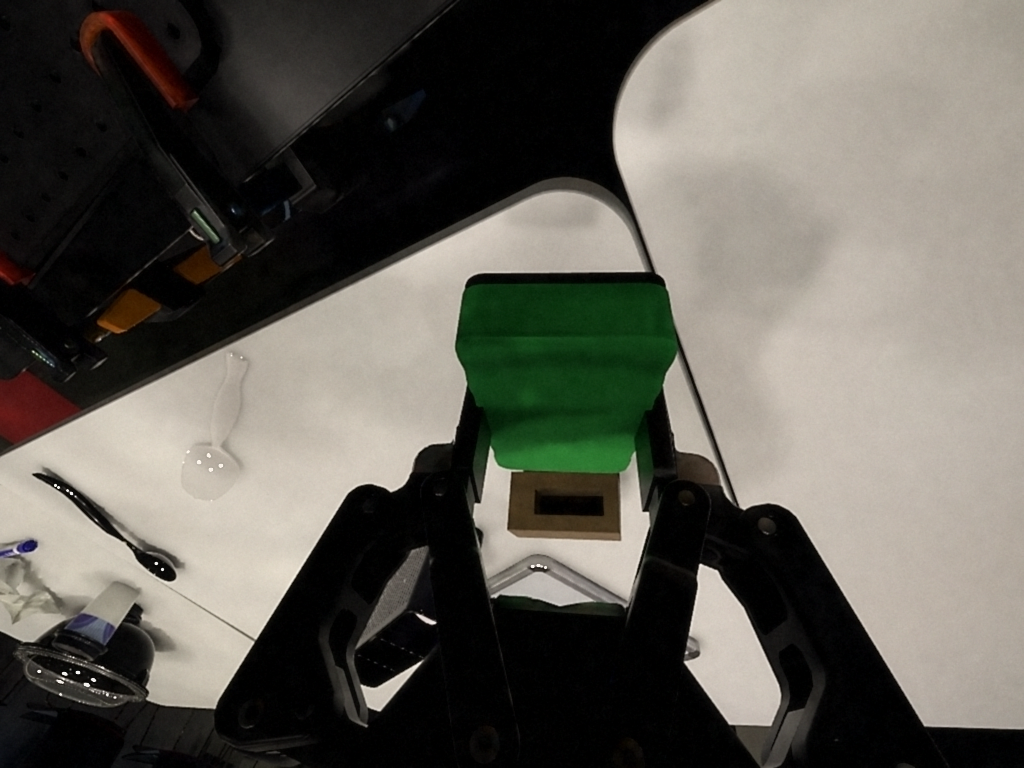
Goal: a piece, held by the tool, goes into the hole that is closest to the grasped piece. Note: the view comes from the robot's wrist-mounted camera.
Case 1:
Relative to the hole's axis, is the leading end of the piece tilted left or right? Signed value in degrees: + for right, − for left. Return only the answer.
-9
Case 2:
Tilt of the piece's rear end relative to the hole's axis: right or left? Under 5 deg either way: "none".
right
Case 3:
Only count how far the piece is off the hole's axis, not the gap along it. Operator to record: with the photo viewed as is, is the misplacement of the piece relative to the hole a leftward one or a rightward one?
Rightward
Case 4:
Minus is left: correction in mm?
-20.5 mm
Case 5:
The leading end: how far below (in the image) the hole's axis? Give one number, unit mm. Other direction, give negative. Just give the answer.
+18.8
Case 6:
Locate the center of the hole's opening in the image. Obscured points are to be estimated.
[568, 501]
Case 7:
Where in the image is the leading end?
[561, 449]
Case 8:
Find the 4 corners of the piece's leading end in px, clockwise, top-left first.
[507, 426], [616, 428], [618, 474], [504, 470]
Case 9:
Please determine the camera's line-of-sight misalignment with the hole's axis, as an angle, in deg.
15
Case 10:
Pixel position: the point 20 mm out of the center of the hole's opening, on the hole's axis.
[564, 495]
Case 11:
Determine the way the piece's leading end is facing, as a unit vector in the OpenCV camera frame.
[0.09, 0.48, 0.87]
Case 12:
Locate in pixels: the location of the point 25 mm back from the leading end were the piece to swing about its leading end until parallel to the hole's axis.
[551, 429]
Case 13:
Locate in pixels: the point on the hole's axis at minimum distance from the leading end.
[516, 414]
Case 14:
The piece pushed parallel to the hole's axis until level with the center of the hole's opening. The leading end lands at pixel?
[595, 524]
